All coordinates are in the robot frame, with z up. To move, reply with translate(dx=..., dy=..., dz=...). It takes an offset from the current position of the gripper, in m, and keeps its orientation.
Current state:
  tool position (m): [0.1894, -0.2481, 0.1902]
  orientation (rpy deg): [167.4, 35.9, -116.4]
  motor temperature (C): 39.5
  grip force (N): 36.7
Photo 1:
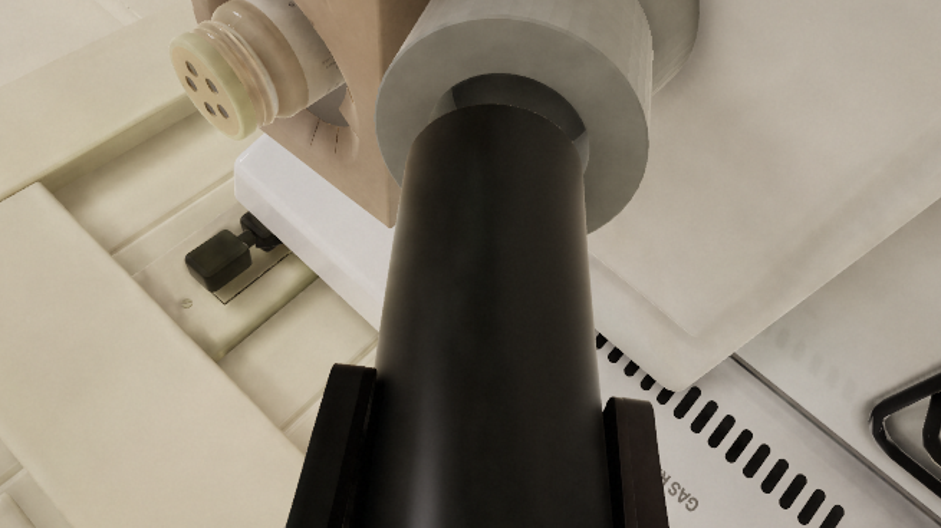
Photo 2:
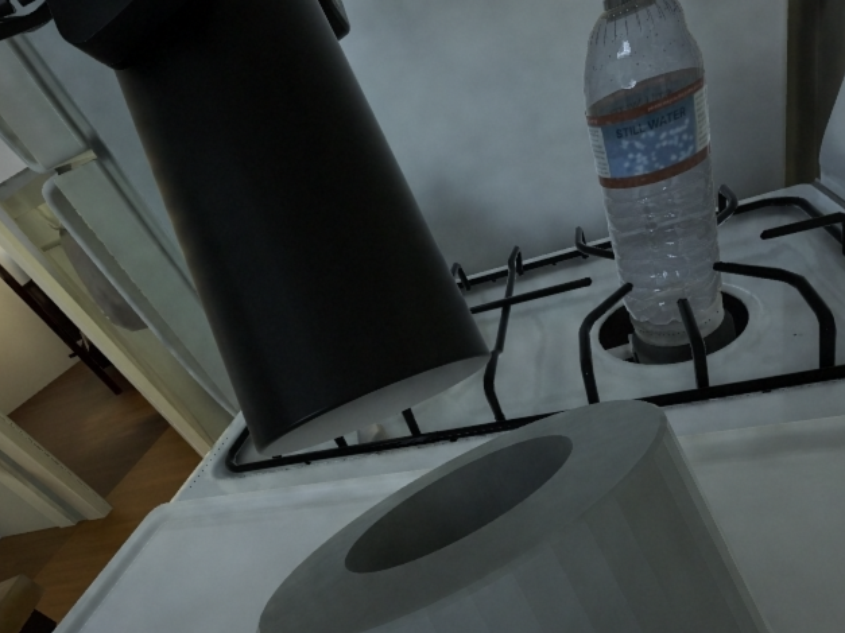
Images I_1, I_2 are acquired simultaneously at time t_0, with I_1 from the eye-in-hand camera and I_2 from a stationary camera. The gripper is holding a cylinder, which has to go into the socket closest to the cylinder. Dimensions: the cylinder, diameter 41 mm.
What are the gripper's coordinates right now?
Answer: [0.1894, -0.2481, 0.1902]
